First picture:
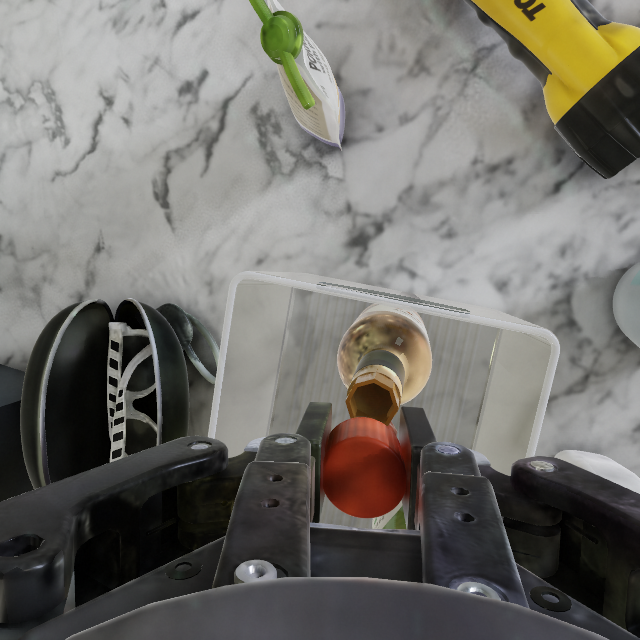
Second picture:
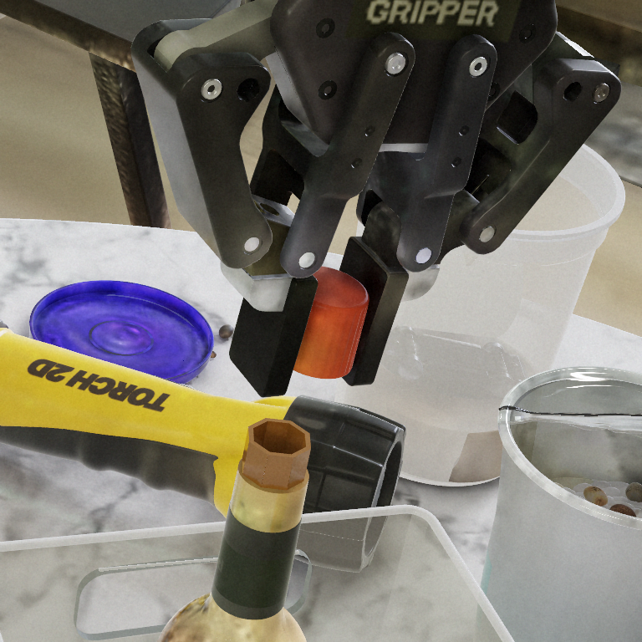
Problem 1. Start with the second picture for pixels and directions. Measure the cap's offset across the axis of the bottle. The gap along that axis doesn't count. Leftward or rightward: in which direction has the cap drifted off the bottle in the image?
Rightward

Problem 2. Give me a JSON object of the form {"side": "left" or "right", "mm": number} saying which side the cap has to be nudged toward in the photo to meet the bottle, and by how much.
{"side": "left", "mm": 4}

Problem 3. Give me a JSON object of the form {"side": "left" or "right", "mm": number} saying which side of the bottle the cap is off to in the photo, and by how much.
{"side": "right", "mm": 4}

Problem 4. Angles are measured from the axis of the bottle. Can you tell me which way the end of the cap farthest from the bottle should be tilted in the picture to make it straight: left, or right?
Left

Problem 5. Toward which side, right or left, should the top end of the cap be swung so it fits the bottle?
left

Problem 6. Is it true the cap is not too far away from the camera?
Yes

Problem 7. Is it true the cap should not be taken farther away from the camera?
No

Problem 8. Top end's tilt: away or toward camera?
away
